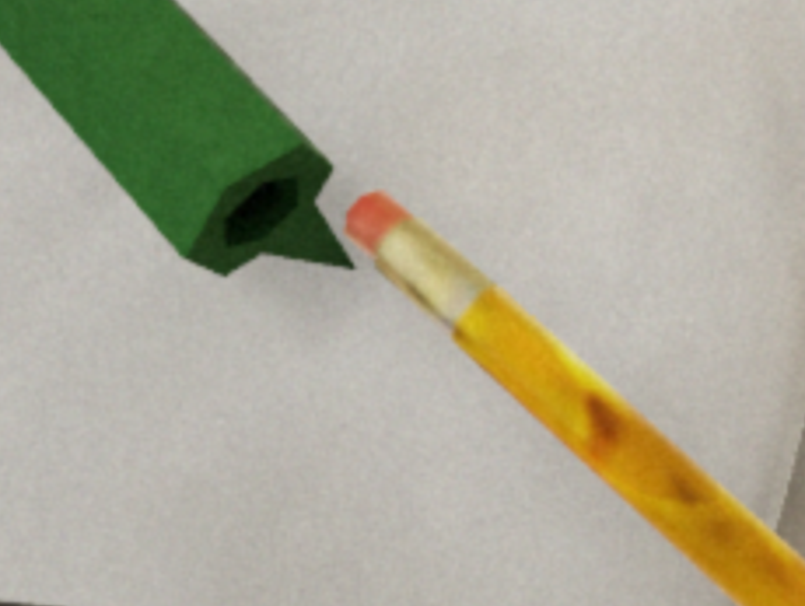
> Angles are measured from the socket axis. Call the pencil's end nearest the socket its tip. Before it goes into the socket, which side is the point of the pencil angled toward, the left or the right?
It's angled toward the left.
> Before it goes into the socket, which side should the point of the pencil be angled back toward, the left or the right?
It should be angled back toward the right.
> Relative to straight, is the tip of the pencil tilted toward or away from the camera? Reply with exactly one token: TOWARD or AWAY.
TOWARD
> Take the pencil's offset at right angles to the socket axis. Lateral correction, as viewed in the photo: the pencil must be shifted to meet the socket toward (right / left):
Left
